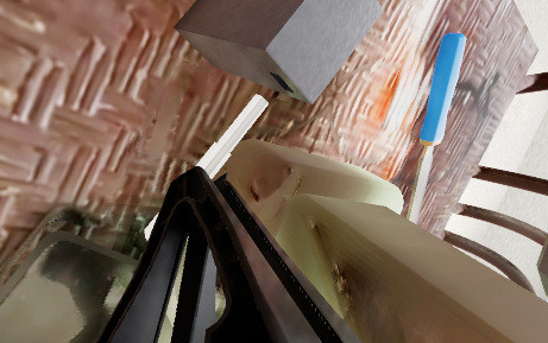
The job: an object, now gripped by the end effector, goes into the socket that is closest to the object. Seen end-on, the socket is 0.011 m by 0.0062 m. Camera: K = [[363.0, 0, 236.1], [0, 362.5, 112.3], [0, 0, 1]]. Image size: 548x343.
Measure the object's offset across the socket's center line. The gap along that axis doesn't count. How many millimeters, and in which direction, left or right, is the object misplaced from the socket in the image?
2.0 mm, left
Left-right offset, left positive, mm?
2.0 mm
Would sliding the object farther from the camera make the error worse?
Yes
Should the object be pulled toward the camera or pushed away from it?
pulled
